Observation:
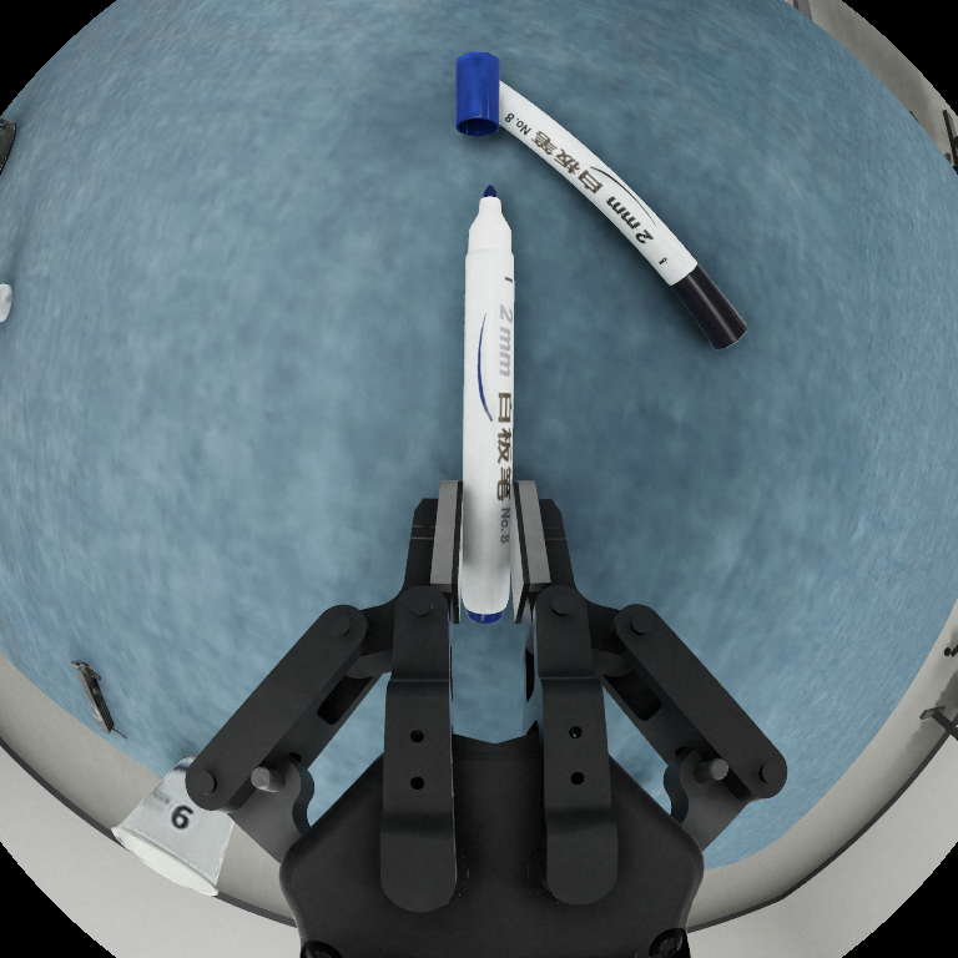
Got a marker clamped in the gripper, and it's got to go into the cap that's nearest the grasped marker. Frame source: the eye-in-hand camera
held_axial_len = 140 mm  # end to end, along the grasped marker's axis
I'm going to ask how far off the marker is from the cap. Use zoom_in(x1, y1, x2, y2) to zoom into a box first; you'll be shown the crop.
zoom_in(390, 90, 590, 290)
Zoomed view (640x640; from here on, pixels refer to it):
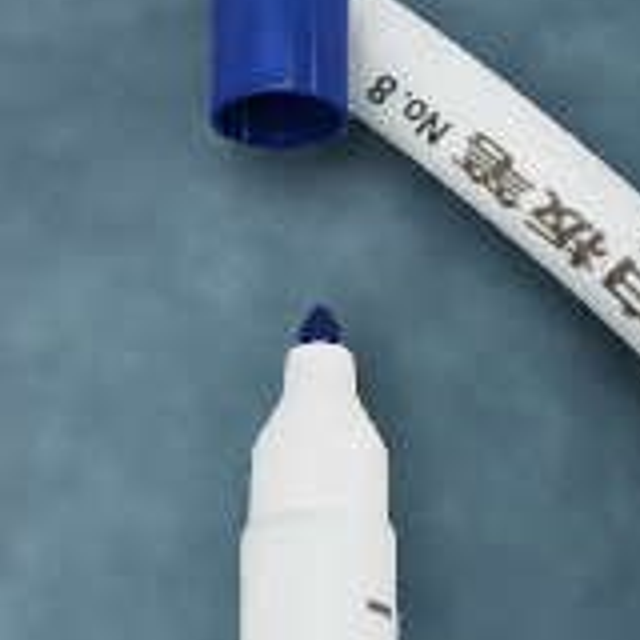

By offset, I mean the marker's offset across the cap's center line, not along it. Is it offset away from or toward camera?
Toward

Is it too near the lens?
Yes

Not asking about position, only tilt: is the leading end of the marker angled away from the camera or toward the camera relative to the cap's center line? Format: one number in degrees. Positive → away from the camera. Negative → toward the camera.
10

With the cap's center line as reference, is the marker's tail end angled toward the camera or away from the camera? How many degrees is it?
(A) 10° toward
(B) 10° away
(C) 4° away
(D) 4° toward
A
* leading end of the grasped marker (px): [320, 309]
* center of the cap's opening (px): [279, 120]
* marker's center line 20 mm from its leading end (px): [319, 479]
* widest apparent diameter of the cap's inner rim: 126 px
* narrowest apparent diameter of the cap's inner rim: 54 px
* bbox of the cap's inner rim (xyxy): [216, 92, 342, 146]
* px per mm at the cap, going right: 9.7
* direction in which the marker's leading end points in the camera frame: [0.01, -0.99, -0.16]

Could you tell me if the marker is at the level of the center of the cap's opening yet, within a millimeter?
no
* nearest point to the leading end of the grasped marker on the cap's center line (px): [277, 316]
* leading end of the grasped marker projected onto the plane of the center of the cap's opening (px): [320, 111]
